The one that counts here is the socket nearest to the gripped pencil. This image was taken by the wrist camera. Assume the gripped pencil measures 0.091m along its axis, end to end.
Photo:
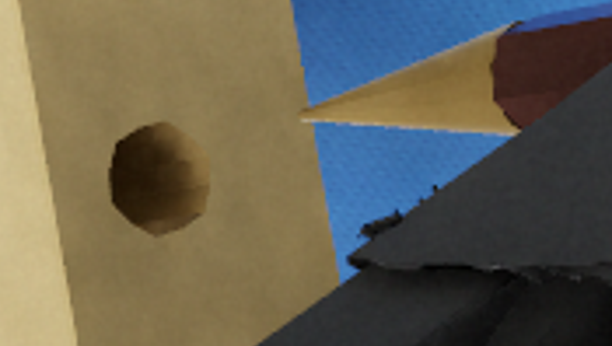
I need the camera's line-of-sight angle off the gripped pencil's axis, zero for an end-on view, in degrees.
39 deg
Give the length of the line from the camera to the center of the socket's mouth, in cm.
12.6 cm
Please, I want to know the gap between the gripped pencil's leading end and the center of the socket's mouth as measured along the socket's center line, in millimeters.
17.9 mm
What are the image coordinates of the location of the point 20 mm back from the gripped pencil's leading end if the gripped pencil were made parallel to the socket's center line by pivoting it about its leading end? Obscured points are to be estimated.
(527, 67)
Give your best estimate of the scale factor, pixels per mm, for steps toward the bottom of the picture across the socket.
14.3
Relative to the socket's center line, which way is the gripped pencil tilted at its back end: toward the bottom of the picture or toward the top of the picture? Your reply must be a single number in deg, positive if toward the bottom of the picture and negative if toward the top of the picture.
+2
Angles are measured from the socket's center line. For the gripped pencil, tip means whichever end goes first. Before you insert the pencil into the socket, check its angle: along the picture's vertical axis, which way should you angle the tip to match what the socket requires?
Down
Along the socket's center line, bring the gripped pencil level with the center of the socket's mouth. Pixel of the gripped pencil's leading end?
(135, 151)
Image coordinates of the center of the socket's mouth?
(161, 178)
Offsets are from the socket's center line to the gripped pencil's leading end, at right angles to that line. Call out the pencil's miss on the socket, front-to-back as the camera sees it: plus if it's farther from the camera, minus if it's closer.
-1.4 mm
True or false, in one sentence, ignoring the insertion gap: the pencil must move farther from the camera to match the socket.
True, it must move farther from the camera.
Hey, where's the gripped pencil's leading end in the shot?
(301, 115)
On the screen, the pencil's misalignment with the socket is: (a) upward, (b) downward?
(a) upward
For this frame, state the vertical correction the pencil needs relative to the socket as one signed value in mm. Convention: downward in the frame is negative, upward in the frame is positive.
-2.2 mm
